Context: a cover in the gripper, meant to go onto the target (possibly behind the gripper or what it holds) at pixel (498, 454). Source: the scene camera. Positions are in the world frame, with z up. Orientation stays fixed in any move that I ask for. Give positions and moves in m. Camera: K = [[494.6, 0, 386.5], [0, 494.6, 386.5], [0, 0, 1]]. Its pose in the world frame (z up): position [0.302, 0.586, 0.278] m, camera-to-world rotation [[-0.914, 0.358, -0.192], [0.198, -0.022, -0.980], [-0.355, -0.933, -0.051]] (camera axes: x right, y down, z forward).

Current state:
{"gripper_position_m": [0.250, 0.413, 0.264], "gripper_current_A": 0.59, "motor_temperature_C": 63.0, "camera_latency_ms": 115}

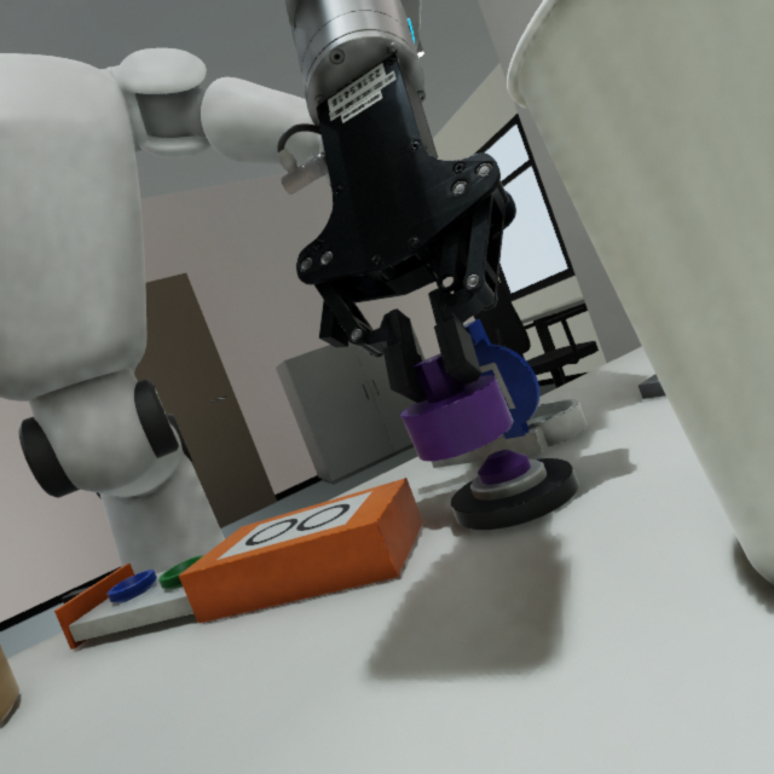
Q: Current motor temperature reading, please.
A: 63.0 C
